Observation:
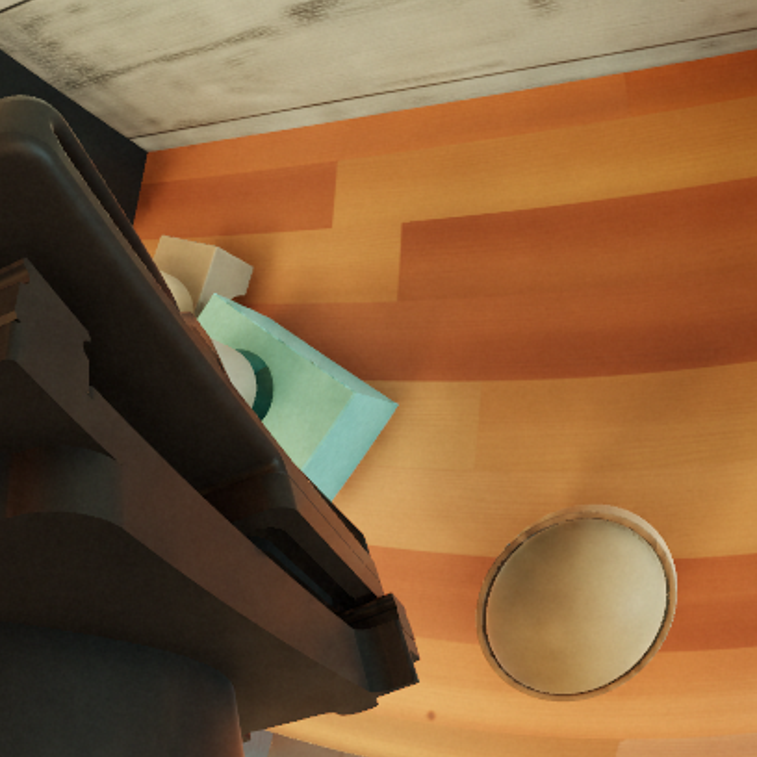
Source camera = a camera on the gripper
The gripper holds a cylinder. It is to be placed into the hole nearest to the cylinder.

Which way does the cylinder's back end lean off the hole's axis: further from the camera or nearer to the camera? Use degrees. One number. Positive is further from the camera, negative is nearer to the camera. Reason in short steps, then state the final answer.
Leading end at (213,388)
10 mm back along its center line: (202,385)
If it were straight, that would be at (195,383)
The difference has a component of 7.0 px nearer to the camera
At about 2.66 px/mm, that's 7.0 / 2.66 = 2.6 mm
Its back end leans asin(2.6 / 10) = 15° that way, so its leading end points further from the camera
So: -15

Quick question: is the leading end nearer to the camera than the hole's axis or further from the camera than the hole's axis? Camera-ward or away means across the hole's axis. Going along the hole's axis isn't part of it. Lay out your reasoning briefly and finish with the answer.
Leading end at (213,388), hole at (233,392)
Gap along the axis ≈ 8.0 mm
Pushed straight in, it lands at (226,391)
Its miss has a component of 7.2 px further from the camera
Scale that way ≈ 2.57 px/mm
Offset = 7.2 / 2.57 = 2.8 mm
So: Further
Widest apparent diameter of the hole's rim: 88 px
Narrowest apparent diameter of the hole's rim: 76 px
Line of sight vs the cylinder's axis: 19 degrees
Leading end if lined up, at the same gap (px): (220,389)
